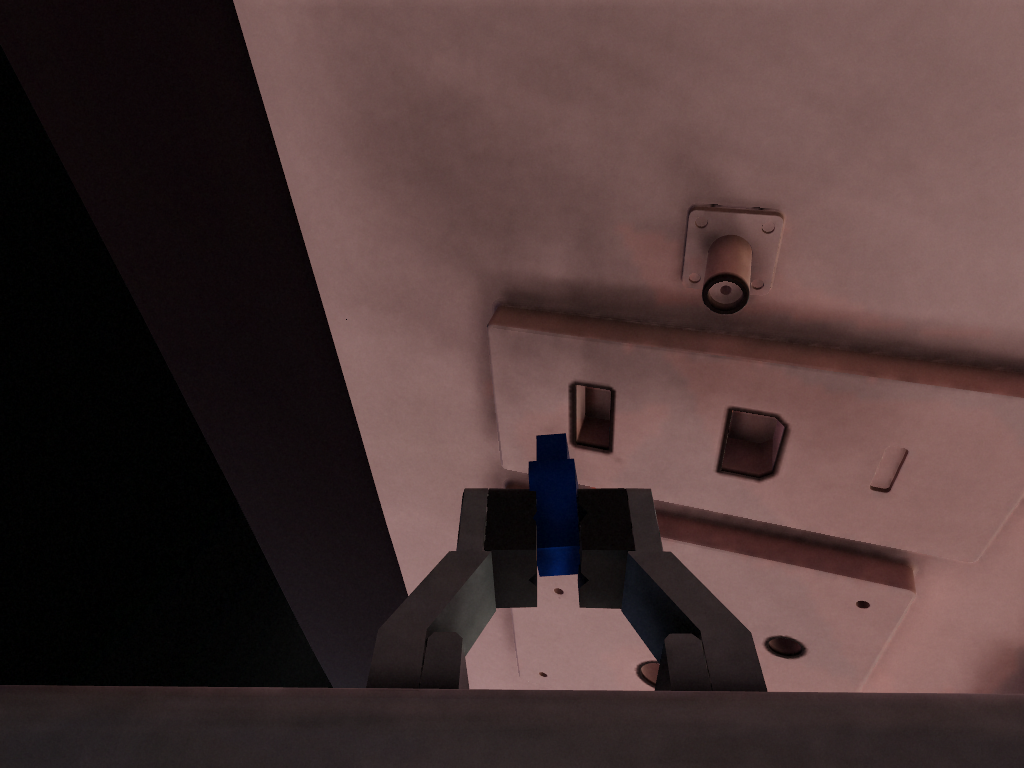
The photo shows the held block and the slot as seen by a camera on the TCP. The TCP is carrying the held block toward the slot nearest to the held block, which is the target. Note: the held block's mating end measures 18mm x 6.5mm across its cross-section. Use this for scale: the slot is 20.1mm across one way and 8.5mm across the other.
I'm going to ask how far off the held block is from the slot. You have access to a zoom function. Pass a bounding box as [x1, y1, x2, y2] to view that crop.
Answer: [410, 350, 690, 630]
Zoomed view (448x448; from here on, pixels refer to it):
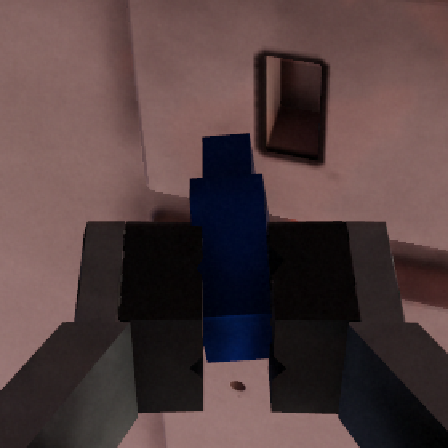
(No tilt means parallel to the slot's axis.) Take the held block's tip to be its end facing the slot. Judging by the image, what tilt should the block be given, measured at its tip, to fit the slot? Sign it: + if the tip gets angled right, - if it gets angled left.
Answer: 16.0°
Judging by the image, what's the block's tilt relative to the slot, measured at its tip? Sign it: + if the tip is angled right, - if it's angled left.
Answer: -16.0°
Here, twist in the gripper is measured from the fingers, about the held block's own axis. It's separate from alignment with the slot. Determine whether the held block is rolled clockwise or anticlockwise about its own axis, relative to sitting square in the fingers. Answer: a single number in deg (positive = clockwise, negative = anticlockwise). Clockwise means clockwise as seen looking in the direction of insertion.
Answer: -7.4
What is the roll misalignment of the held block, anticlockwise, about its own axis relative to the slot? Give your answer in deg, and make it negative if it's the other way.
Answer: 5.6
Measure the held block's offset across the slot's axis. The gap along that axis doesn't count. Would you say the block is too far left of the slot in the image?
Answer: Yes
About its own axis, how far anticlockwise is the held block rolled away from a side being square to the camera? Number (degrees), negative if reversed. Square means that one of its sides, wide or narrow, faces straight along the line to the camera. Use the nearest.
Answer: 5.6
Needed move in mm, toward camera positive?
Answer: -2.2 mm
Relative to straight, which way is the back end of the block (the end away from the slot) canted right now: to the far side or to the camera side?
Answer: Camera side
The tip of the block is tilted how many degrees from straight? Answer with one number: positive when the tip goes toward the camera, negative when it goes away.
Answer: -3.8°
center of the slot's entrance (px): [291, 110]
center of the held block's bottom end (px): [233, 179]
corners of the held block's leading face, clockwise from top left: [202, 137], [249, 132], [263, 218], [219, 222]
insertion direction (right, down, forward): [0.30, -0.64, 0.71]
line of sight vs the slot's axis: 45.3 deg
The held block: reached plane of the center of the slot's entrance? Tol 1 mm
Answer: no
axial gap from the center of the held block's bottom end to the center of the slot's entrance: 18.6 mm
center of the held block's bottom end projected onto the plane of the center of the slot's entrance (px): [265, 90]
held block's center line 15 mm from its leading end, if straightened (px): [203, 263]
